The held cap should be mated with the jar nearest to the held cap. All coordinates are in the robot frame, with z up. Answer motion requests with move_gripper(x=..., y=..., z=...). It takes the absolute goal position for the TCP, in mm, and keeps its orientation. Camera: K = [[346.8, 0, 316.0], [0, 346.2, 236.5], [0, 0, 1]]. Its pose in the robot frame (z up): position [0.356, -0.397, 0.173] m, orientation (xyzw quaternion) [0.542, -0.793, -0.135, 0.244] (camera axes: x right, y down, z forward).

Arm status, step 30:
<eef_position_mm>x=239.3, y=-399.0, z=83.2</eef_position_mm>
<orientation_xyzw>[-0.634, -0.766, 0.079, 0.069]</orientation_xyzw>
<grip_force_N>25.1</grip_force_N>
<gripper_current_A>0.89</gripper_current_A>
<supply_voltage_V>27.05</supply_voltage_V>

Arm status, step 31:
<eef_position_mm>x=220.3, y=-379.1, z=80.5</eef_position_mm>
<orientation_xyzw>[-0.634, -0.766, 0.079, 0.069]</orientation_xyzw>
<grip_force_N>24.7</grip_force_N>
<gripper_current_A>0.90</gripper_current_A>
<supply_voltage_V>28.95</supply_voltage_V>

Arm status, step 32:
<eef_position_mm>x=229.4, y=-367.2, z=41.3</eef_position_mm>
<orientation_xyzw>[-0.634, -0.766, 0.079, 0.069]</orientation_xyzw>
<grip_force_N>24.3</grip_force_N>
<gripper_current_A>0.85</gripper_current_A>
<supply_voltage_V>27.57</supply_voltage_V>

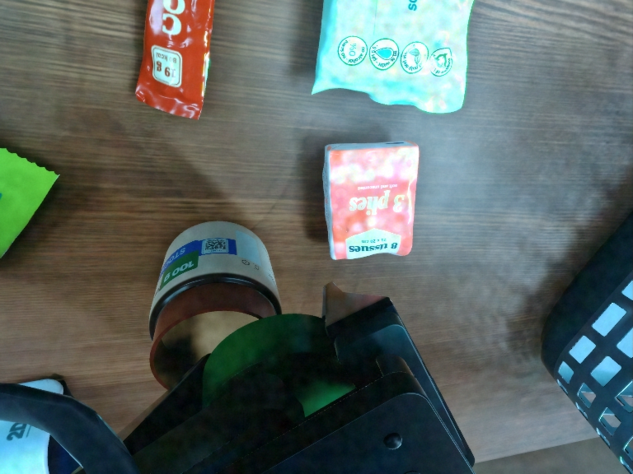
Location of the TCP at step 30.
x=239.3, y=-399.0, z=83.2
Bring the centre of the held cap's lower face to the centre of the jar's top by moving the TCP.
move_gripper(x=239.1, y=-342.2, z=28.4)
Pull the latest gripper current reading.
0.85 A
